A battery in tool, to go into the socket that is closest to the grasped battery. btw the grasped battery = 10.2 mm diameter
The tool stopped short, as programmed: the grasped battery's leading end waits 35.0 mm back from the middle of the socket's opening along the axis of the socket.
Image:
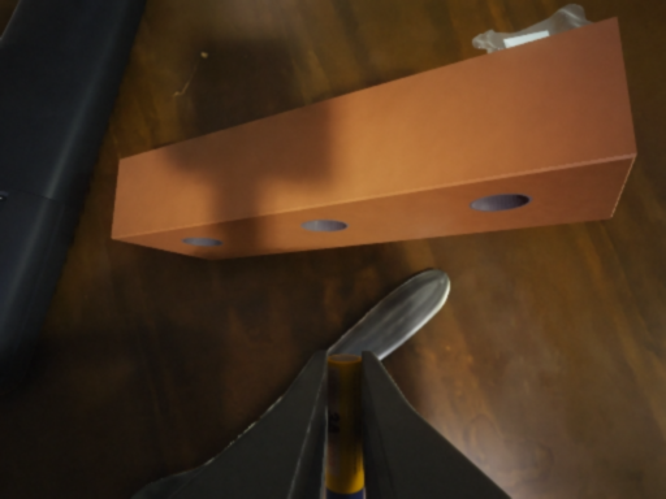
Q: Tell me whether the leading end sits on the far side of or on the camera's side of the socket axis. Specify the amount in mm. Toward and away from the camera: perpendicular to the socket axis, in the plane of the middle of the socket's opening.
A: Far side, 5.3 mm
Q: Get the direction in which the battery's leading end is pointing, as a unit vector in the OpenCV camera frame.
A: [0.00, -1.00, 0.02]
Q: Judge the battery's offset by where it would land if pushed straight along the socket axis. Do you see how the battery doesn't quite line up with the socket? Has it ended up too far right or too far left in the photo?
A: It's ended up too far right.
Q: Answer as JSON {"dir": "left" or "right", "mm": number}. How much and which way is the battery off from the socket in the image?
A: {"dir": "right", "mm": 5.3}
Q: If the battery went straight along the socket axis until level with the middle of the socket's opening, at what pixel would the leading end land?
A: (344, 230)
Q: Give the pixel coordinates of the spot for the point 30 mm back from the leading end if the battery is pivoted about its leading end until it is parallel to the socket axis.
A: (344, 479)
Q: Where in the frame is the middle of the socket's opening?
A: (324, 226)
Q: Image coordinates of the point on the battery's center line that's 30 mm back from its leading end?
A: (344, 471)
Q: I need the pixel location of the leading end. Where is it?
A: (344, 357)
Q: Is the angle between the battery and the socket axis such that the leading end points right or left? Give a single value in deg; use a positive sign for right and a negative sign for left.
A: 0
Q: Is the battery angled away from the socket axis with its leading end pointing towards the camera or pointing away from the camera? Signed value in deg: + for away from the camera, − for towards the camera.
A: -10
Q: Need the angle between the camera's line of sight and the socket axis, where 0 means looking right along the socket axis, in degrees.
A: 76°
